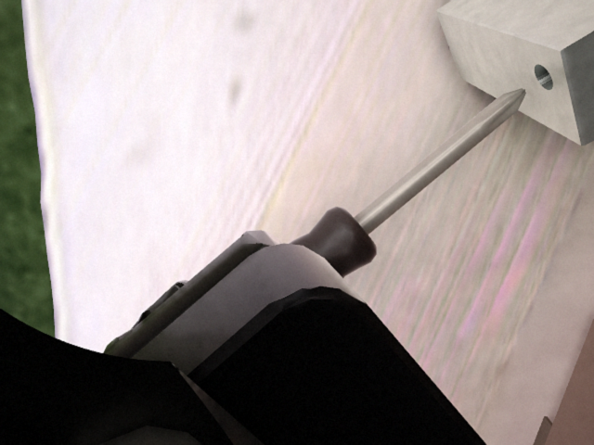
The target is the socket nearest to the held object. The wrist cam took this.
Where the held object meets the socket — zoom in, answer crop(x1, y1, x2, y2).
crop(354, 10, 594, 250)
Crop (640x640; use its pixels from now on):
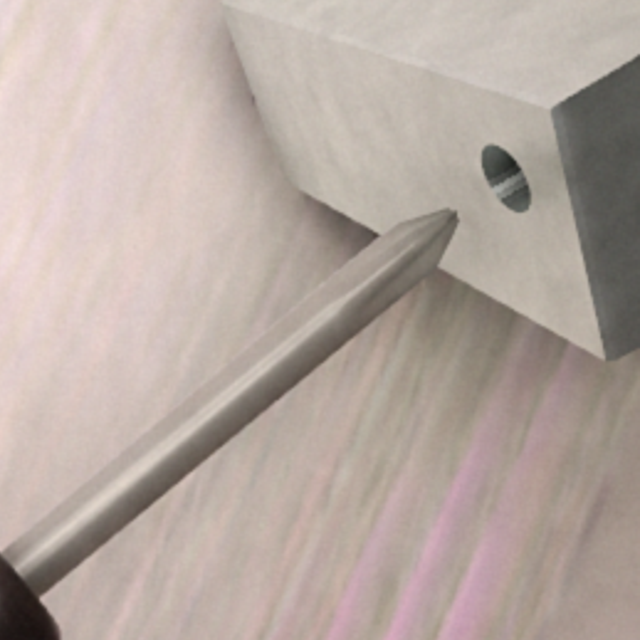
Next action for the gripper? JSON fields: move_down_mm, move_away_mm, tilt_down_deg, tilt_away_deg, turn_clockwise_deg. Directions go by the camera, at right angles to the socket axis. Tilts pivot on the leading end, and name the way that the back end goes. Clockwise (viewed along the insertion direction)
{"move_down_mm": -0.3, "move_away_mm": -5.4, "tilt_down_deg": -10, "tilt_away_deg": 8, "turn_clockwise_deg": 0}
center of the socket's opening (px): [505, 179]
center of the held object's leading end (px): [455, 212]
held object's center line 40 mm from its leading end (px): [64, 539]
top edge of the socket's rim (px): [486, 145]
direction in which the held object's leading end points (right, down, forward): [0.77, -0.64, -0.02]
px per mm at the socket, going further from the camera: 6.3
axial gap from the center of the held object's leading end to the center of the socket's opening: 2.1 mm
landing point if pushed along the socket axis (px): [479, 198]
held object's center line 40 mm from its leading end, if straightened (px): [12, 472]
